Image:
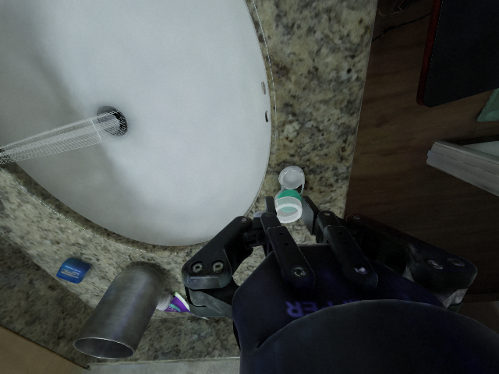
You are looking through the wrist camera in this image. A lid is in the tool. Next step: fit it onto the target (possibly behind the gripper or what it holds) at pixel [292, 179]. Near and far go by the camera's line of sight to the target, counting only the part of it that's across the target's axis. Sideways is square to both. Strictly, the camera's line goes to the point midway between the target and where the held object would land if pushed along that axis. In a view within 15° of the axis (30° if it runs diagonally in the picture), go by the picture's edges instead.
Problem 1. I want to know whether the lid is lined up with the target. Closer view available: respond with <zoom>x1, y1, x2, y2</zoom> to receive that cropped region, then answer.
<zoom>230, 150, 330, 250</zoom>
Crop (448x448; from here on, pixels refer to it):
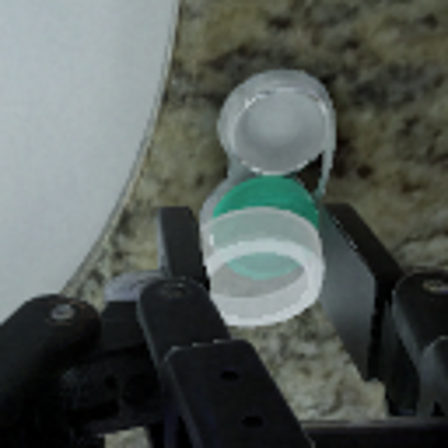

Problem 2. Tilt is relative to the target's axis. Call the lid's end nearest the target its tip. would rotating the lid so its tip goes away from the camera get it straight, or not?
yes

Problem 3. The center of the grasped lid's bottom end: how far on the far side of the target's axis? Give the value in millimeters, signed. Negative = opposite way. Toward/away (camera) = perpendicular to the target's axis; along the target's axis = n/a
1.7

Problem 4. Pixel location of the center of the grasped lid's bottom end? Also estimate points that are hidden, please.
(250, 256)

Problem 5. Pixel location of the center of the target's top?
(280, 133)

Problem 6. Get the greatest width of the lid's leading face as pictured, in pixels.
142

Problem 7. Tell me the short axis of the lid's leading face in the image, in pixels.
92

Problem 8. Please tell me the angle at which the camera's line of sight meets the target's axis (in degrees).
31

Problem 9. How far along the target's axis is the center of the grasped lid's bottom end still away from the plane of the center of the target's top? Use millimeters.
43.9 mm

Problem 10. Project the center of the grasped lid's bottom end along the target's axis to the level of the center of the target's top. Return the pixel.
(222, 159)

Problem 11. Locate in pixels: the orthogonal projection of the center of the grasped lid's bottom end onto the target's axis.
(321, 226)

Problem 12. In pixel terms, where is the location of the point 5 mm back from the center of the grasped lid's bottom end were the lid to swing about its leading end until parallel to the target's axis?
(254, 270)
